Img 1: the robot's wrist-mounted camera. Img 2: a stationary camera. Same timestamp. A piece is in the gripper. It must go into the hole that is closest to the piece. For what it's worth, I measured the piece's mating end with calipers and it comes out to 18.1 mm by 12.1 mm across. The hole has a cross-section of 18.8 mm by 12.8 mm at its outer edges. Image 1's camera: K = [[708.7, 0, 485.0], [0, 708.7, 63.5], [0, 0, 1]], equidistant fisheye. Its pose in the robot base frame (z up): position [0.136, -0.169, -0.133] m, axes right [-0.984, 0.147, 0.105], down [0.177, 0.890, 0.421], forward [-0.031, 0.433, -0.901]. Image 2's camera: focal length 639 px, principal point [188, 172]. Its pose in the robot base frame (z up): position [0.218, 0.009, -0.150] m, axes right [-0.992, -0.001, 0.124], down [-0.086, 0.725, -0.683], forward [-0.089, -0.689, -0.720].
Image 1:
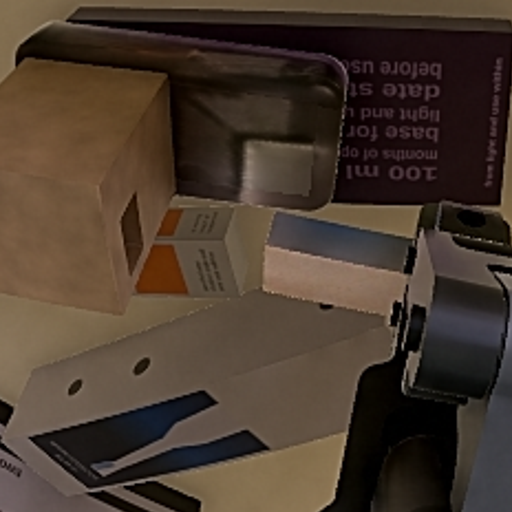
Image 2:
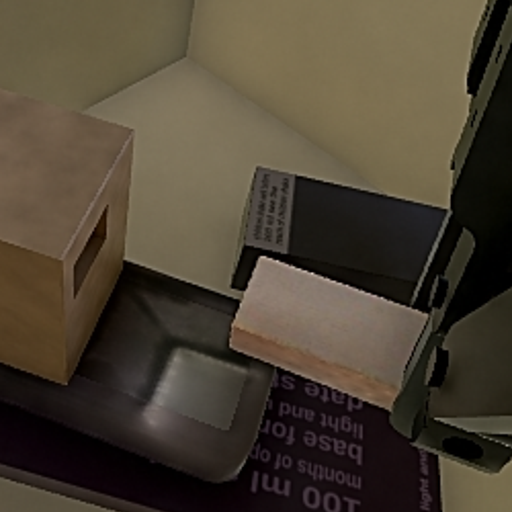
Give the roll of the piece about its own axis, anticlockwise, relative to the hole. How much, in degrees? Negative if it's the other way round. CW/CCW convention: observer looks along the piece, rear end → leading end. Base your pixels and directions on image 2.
9

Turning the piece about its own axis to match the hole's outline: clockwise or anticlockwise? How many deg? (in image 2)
clockwise, 9 degrees
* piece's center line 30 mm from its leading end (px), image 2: [381, 353]
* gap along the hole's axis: 36 mm

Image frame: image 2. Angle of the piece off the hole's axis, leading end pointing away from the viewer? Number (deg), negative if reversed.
6

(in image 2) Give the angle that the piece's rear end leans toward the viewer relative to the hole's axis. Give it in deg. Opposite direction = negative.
6
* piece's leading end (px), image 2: [244, 300]
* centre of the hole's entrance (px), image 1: [132, 234]
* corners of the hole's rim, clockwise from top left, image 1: [135, 189], [143, 246], [130, 278], [119, 220]
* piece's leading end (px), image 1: [268, 250]
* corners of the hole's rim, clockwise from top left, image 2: [107, 203], [106, 237], [73, 300], [73, 267]
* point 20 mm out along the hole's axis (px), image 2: [175, 279]
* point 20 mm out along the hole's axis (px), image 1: [207, 244]
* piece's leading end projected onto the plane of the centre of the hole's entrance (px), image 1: [132, 234]

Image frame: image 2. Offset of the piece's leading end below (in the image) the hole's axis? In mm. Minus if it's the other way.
0
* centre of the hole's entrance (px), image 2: [91, 251]

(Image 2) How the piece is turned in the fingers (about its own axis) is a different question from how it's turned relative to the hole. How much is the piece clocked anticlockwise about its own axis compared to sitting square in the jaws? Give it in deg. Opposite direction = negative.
11
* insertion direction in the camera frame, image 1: [-0.98, -0.09, -0.16]
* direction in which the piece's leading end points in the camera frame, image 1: [-0.97, -0.21, -0.14]
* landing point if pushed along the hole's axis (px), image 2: [91, 250]
